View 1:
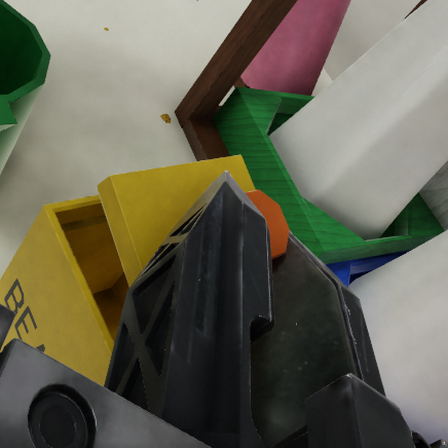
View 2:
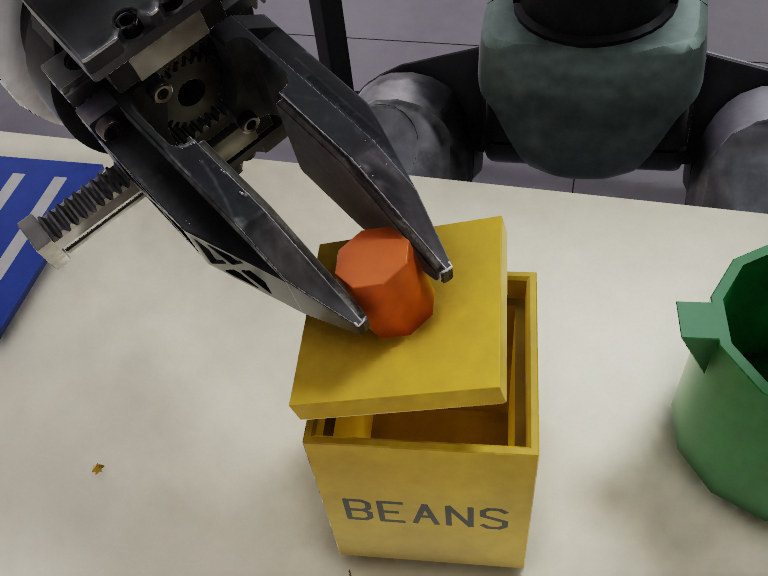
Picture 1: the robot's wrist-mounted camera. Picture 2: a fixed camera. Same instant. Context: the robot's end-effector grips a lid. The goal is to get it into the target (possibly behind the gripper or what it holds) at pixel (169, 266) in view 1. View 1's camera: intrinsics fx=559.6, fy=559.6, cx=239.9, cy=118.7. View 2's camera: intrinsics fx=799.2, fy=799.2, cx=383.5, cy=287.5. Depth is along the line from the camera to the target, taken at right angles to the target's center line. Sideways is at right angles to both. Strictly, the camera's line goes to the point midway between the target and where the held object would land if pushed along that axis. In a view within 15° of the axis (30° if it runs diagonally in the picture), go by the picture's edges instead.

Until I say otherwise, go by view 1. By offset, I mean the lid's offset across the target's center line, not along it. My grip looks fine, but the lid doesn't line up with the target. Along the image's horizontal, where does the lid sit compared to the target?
To the right of it.
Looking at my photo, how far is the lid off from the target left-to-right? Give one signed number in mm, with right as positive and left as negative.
+3.5 mm
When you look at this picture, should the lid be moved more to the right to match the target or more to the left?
left
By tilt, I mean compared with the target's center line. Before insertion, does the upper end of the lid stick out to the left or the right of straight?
right
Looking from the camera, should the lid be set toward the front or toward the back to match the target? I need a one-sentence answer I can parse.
It should be set toward the back.
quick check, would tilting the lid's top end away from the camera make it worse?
no
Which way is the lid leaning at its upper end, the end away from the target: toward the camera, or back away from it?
Toward the camera
